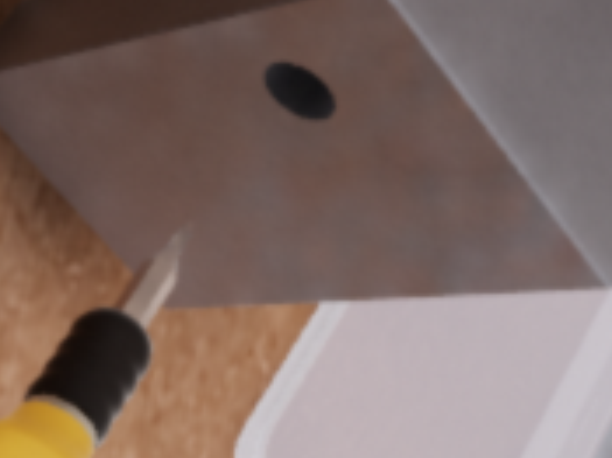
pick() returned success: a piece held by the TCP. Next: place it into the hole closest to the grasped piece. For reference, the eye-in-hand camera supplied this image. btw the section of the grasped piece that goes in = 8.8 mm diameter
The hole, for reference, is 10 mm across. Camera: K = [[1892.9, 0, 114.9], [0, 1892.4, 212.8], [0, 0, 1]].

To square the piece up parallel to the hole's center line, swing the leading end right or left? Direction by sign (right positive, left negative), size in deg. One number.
1
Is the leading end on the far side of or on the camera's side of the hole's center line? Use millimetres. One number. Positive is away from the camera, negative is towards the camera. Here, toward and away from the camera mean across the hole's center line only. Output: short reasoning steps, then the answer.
Leading end at (191, 222), hole at (299, 91)
Gap along the axis ≈ 20.7 mm
Pushed straight in, it lands at (272, 103)
Its miss has a component of 24.7 px away from the camera
Scale that way ≈ 4.37 px/mm
Offset = 24.7 / 4.37 = 5.7 mm
So: 5.7
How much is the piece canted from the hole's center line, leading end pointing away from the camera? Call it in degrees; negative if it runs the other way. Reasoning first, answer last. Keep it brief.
If it were straight, the piece would be seen about 62° from end-on
It's seen about 49° from end-on
Its rear end leans 62 - 49 = 13° towards the camera, so its leading end points away from the camera
So: 13
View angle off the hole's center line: 57 degrees
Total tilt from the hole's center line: 13 degrees
